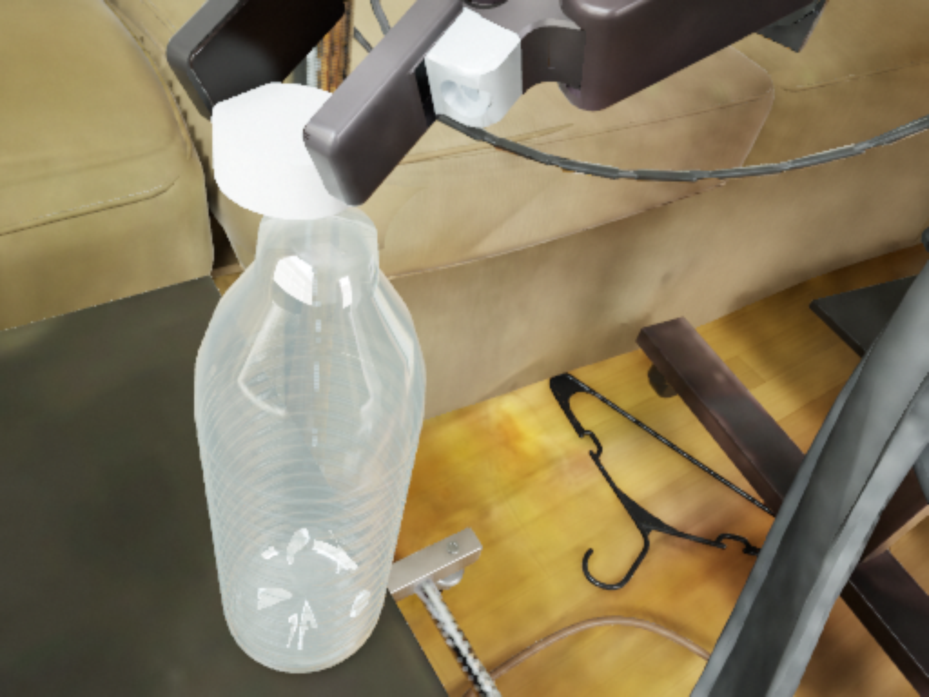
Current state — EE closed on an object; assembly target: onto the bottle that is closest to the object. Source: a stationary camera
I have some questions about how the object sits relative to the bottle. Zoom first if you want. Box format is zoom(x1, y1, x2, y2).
zoom(70, 0, 430, 360)
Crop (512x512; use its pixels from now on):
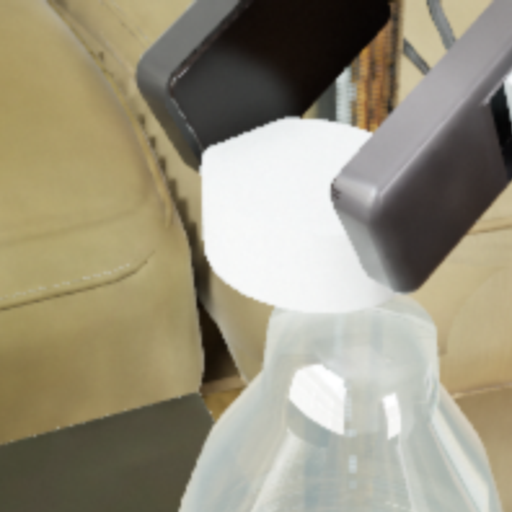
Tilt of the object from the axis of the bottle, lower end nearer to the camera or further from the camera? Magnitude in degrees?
2° nearer
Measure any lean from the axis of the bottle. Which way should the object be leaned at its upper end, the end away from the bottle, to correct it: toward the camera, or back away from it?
Toward the camera
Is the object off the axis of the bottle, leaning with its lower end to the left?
Yes
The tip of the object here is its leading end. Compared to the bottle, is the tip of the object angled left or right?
Left.
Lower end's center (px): [313, 249]
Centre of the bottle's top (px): [354, 330]
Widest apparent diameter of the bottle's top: 171 px
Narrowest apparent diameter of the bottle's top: 108 px
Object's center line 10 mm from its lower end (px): [316, 186]
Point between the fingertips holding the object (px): [272, 192]
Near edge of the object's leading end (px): [310, 312]
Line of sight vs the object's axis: 56°
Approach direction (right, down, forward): [-0.17, 0.66, 0.73]
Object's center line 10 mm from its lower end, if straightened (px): [314, 188]
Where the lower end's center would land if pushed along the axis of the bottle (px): [313, 321]
